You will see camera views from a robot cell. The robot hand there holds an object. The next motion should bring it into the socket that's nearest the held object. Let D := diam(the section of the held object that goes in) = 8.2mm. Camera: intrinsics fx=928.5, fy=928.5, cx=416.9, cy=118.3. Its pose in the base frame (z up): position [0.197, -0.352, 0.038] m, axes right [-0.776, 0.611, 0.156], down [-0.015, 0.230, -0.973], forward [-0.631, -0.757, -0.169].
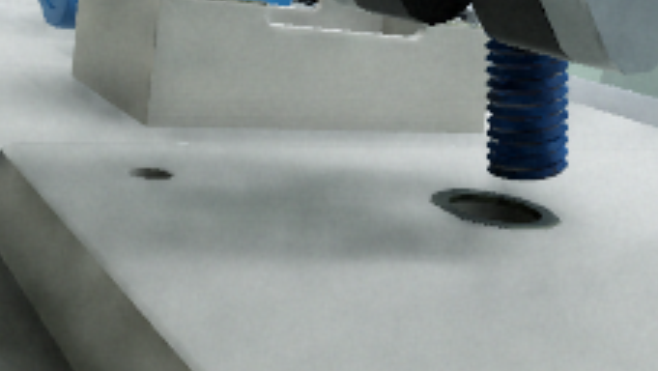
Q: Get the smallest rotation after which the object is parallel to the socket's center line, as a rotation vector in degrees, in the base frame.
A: [-2, -13, 0]
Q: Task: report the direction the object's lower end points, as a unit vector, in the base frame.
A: [-0.22, 0.03, -0.98]
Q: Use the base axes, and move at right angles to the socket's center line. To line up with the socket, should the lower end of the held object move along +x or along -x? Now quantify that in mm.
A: +x, 7 mm
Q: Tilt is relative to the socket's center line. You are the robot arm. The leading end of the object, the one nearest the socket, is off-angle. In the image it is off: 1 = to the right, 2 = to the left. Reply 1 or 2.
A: 1
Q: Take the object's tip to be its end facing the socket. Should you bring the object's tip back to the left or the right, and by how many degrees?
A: The left, 10°
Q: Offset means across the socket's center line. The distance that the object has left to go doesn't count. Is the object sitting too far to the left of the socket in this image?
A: No
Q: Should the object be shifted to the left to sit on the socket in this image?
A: Yes
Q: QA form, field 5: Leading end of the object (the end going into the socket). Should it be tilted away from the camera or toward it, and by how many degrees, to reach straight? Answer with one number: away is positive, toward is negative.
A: -8°
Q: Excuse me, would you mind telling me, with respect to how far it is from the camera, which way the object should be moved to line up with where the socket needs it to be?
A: Nearer the camera
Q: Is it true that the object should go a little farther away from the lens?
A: No
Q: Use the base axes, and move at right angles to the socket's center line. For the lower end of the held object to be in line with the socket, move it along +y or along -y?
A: +y
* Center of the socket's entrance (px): (495, 208)
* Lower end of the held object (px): (527, 167)
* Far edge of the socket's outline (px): (497, 197)
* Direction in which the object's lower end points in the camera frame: [0.03, 0.96, 0.28]
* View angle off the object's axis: 71°
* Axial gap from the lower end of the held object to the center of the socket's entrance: 3 mm
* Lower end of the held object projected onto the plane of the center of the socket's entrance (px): (521, 195)
